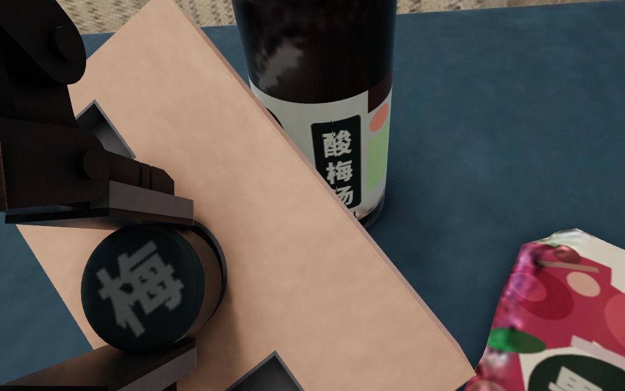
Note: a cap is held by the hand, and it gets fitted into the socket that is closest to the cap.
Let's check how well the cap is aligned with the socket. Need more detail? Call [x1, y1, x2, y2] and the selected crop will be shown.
[70, 170, 280, 380]
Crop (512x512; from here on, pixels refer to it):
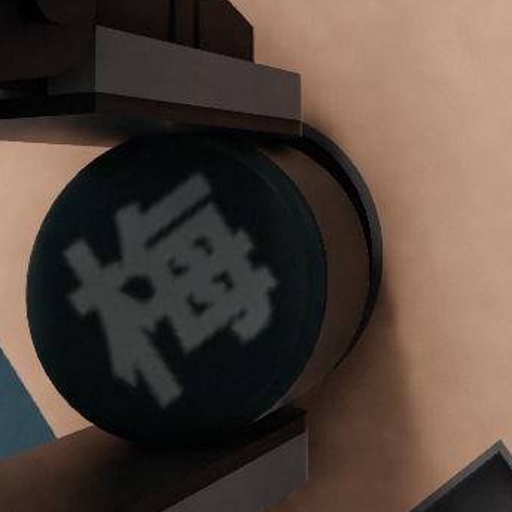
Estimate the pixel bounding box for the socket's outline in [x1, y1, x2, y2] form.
[127, 122, 372, 391]
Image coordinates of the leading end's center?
[235, 273]
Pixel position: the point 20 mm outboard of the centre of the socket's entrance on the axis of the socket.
[138, 276]
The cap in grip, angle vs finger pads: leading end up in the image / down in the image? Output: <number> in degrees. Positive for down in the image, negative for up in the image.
0
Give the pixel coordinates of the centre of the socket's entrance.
[246, 255]
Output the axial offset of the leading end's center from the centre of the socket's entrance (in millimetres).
5 mm
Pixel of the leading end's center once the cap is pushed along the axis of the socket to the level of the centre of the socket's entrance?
[260, 268]
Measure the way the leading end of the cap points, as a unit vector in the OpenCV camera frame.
[0.08, 0.12, 0.99]
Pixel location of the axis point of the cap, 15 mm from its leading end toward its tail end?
[168, 286]
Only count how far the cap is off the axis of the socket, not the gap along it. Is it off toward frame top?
No
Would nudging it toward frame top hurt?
No
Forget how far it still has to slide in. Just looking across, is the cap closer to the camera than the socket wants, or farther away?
closer
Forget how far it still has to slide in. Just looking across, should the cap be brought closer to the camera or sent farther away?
farther away
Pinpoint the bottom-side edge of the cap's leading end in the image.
[257, 412]
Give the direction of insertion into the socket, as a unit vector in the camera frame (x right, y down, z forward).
[0.19, 0.08, 0.98]
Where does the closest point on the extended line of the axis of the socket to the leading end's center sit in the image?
[221, 260]
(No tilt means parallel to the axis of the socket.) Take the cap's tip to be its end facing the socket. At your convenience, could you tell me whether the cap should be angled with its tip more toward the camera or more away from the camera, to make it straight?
Toward
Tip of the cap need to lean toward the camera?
Yes
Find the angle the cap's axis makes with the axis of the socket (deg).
6°
